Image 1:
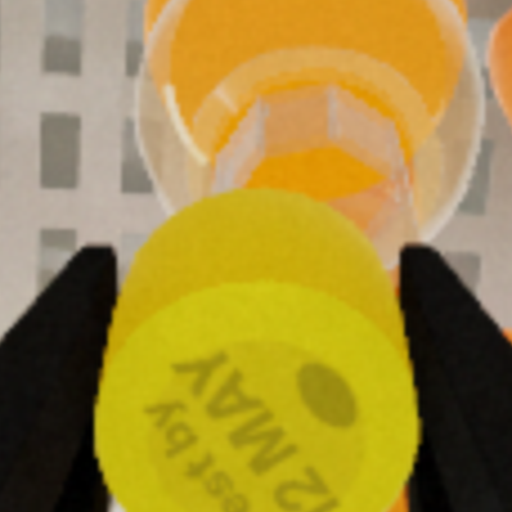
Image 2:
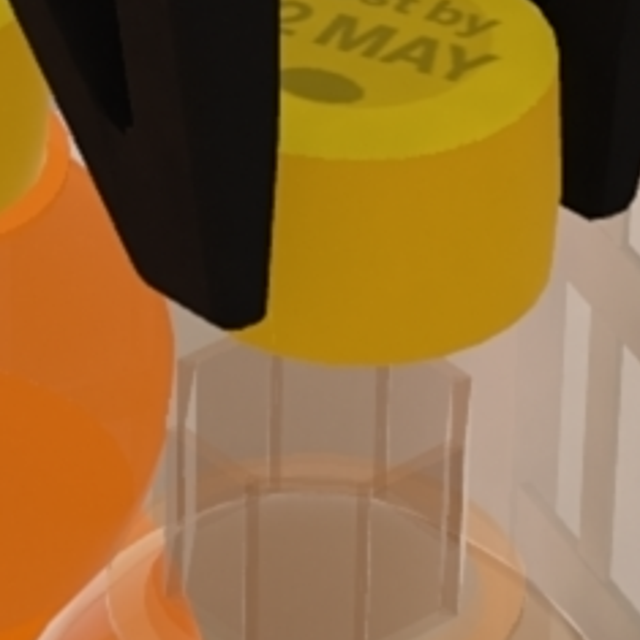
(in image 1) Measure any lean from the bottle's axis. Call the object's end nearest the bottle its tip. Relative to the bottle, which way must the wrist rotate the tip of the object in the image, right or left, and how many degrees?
Right, 2 degrees

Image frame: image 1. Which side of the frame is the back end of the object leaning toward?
Right

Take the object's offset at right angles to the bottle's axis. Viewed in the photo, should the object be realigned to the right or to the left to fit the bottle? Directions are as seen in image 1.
Right

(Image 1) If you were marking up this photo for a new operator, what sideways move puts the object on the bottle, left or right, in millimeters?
Right, 6.1 mm

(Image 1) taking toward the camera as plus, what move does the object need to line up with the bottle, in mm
+4.9 mm
